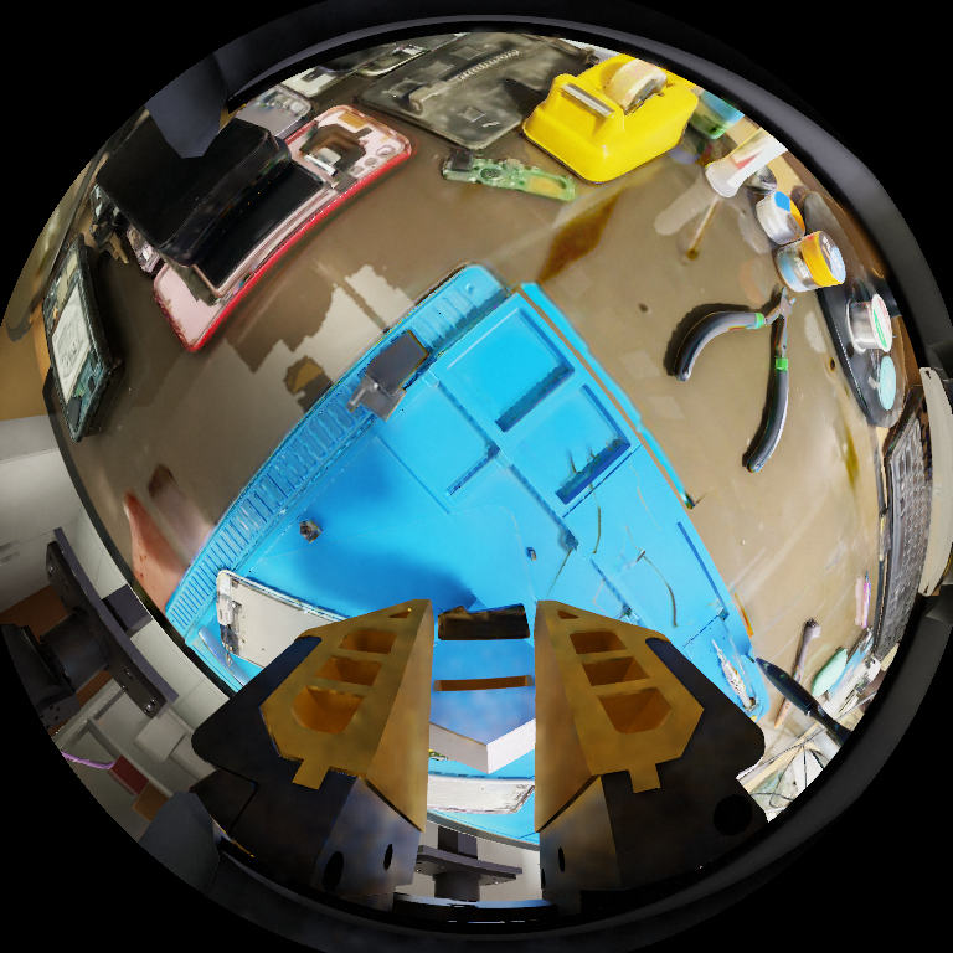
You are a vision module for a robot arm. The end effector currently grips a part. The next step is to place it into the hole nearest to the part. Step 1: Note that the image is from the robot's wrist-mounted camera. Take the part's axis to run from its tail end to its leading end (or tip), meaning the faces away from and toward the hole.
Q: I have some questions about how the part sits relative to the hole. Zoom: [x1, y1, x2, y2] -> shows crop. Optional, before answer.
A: [400, 550, 570, 720]
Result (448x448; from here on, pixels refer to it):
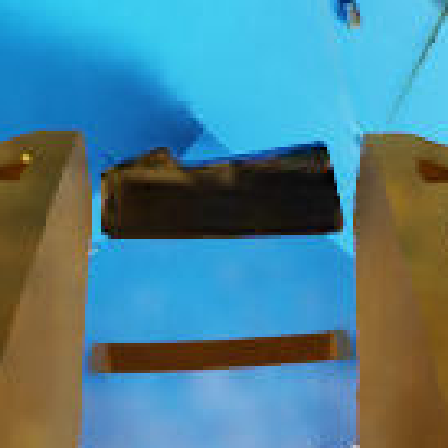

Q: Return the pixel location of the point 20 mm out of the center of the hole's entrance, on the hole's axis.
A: (213, 239)

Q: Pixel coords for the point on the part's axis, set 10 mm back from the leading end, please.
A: (221, 155)

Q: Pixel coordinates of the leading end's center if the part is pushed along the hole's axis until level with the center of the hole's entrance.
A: (230, 381)

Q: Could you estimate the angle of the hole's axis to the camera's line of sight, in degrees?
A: 44°

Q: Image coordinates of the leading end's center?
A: (223, 235)

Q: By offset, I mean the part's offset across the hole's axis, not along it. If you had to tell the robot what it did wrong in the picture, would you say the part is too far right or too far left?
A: I'd say it's too far right.

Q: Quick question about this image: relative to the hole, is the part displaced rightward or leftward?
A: It's displaced rightward.

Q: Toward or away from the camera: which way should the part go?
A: Away from the camera

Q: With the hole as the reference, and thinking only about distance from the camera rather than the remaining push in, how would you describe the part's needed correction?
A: Further from the camera

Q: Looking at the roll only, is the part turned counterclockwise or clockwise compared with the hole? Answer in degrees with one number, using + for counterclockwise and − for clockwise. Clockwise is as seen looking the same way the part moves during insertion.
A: -3

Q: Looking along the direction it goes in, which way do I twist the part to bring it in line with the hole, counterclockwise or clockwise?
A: Twist it 3° counterclockwise.

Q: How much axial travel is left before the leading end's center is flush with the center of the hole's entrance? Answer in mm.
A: 24.5 mm

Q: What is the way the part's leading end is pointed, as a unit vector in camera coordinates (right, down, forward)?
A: [0.03, 1.00, 0.05]

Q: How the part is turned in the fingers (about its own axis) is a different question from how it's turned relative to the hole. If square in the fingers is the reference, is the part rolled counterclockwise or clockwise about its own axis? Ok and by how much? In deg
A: 0°

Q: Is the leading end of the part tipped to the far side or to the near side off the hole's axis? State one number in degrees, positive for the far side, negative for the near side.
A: -8

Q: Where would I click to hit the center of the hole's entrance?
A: (220, 354)

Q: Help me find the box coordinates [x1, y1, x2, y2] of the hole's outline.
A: [103, 331, 338, 371]

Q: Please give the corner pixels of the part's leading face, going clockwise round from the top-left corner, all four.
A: (106, 230), (340, 226), (343, 235), (104, 239)
